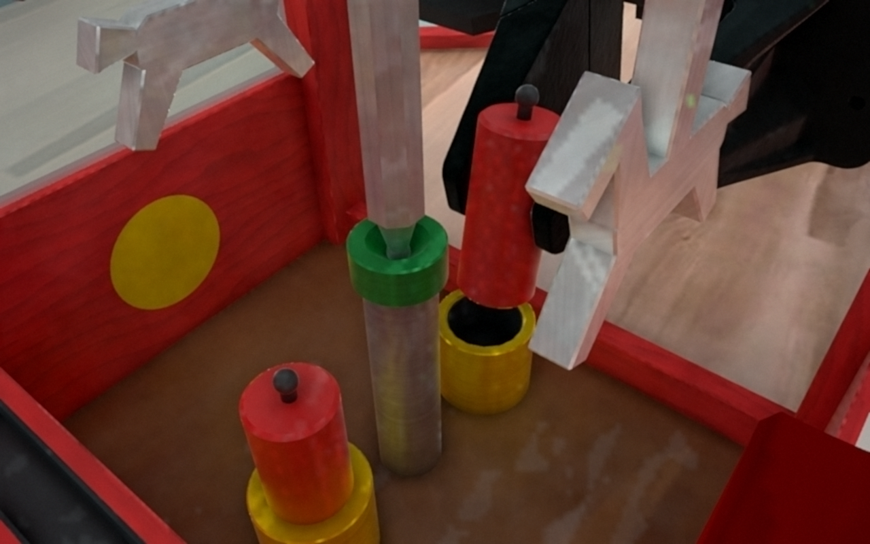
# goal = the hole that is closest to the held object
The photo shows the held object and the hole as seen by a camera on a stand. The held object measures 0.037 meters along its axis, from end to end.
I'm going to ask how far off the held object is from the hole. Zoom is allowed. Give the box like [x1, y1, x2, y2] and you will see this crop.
[250, 14, 780, 544]
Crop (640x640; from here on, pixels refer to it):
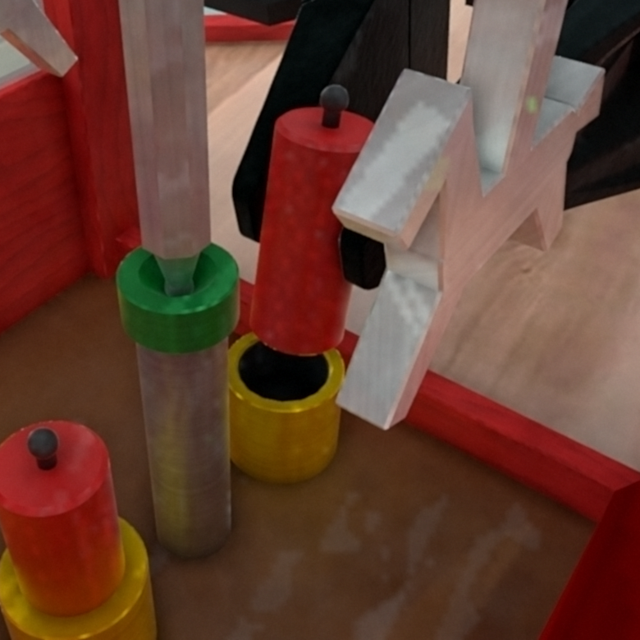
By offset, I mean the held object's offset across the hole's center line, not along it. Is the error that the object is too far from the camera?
No
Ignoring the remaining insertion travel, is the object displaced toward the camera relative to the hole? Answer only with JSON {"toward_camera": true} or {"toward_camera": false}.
{"toward_camera": true}
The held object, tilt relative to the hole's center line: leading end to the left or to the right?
Left
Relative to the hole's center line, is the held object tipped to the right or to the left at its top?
Right
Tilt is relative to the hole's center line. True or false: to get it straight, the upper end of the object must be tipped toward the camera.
True
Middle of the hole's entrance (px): [283, 366]
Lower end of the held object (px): [295, 330]
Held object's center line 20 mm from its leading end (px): [316, 209]
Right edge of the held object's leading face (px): [342, 336]
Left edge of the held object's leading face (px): [249, 324]
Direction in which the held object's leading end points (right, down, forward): [-0.09, 0.83, 0.55]
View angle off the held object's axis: 56.4 degrees
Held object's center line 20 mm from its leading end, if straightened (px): [301, 219]
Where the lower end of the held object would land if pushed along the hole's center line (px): [292, 394]
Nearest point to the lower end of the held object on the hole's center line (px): [286, 302]
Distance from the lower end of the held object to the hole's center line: 6.5 mm
